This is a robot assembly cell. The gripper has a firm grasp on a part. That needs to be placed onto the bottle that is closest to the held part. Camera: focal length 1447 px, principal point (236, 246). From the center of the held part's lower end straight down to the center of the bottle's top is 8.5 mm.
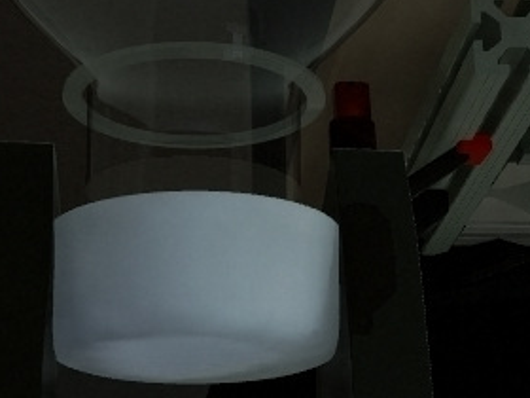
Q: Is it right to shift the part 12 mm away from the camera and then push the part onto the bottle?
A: Yes. It's already straight, so go ahead.
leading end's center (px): (193, 236)
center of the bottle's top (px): (193, 193)
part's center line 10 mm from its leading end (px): (194, 340)
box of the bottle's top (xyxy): [85, 155, 301, 226]
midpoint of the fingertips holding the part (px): (192, 216)
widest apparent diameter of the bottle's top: 216 px
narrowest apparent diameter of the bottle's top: 70 px
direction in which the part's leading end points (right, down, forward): [-0.01, -0.96, 0.28]
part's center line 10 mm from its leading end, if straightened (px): (192, 340)
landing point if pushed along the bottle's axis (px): (194, 151)
